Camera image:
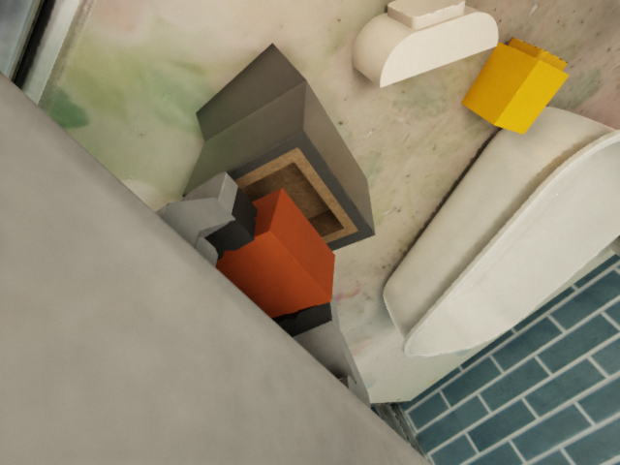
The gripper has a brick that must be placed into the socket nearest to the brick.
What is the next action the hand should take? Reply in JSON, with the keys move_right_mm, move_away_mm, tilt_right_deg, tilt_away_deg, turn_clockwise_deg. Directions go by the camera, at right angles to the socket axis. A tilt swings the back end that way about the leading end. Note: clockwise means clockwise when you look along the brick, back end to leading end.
{"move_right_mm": 1.7, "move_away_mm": 5.6, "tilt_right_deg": 6, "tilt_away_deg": 3, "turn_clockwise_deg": 1}

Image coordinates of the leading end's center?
[274, 230]

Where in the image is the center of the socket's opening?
[280, 216]

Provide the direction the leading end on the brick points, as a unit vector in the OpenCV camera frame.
[0.11, -0.67, 0.74]

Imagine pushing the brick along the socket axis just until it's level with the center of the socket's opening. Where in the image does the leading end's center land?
[277, 204]

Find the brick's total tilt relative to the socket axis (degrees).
6 deg
